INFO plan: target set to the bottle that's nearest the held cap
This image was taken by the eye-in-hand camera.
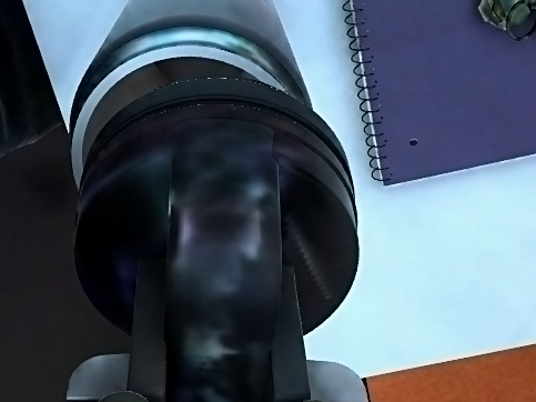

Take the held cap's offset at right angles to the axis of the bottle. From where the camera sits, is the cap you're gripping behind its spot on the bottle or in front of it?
In front
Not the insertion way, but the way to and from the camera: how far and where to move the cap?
3 mm farther from the camera
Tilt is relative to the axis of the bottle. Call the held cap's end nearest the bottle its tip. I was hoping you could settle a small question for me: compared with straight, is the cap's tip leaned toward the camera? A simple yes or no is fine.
Yes
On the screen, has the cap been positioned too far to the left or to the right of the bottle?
It has been positioned too far to the right.
